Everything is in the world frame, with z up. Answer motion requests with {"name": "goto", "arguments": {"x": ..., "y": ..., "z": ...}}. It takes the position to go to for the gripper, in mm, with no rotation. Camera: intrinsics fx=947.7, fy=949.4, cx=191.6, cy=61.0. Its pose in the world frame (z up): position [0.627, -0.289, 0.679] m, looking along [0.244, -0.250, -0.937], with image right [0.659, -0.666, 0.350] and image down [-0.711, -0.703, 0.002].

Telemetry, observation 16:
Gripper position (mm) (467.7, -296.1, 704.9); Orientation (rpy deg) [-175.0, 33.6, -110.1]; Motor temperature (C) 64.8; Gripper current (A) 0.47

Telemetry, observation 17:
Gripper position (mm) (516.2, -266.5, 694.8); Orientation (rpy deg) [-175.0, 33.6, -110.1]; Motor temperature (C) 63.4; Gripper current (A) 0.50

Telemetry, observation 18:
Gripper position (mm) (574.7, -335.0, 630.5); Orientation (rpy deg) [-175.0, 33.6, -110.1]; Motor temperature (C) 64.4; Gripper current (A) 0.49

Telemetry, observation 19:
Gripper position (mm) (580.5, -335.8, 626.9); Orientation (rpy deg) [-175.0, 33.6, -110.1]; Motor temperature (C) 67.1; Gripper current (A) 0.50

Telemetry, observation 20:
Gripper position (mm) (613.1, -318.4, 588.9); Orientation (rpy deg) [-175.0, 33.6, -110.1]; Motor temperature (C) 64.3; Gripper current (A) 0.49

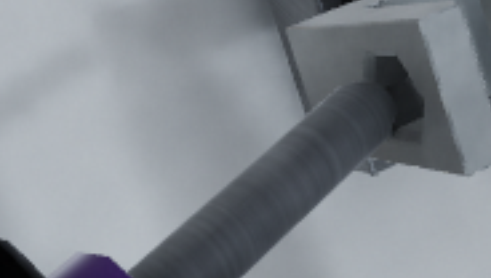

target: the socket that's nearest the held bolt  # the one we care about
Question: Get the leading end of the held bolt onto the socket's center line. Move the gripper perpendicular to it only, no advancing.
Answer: {"name": "goto", "arguments": {"x": 613.0, "y": -318.6, "z": 589.1}}
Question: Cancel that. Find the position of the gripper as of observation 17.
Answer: (516.2, -266.5, 694.8)
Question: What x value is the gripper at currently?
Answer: 613.1 mm
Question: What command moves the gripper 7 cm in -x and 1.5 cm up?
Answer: {"name": "goto", "arguments": {"x": 543.1, "y": -318.4, "z": 603.9}}
